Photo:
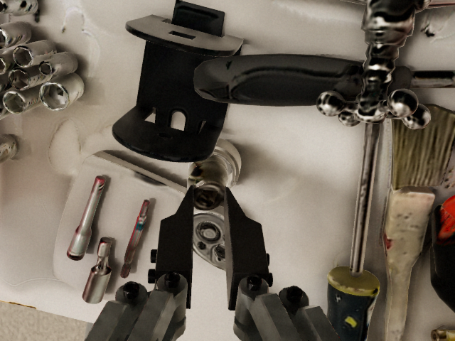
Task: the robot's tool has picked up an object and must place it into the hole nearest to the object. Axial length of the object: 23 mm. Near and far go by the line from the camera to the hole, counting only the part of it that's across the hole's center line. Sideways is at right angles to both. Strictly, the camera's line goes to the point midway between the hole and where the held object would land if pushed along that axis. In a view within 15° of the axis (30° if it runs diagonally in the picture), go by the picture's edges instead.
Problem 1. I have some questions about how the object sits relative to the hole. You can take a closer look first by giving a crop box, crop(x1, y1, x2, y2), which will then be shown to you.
crop(150, 90, 270, 210)
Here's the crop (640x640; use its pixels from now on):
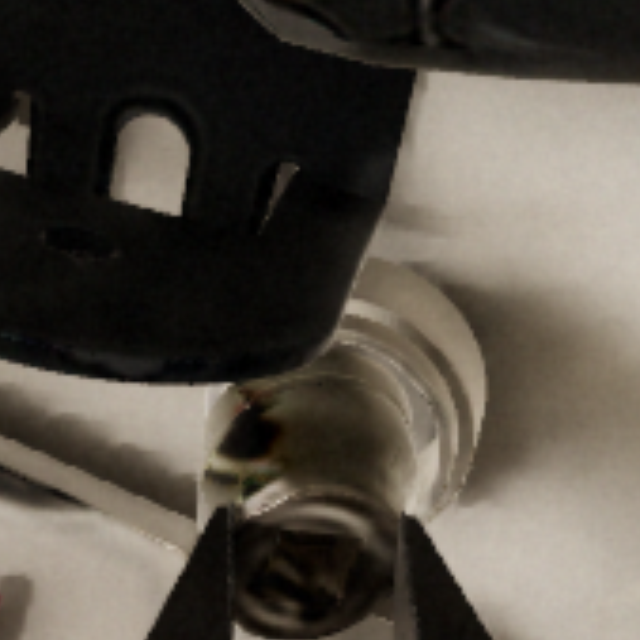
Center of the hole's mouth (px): [334, 438]
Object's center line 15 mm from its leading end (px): [308, 529]
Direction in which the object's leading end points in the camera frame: [-0.05, -0.56, 0.83]
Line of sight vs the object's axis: 34°
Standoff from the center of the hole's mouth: 15.3 mm
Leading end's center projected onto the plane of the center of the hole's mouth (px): [331, 374]
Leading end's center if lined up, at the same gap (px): [310, 501]
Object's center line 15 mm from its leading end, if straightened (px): [280, 498]
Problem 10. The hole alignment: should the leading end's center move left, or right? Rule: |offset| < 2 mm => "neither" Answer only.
Right
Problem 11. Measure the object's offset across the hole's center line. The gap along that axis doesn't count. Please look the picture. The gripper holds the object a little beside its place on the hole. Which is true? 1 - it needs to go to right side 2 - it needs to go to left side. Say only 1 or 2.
1
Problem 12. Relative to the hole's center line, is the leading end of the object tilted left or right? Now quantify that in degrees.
13° left
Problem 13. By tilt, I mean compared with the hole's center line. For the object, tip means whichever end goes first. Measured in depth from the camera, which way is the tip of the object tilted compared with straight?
Toward the camera
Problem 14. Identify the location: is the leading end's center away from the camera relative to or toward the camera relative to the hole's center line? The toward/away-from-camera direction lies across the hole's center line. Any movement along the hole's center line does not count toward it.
Toward
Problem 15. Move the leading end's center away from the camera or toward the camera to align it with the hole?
Away
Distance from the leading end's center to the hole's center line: 6.9 mm
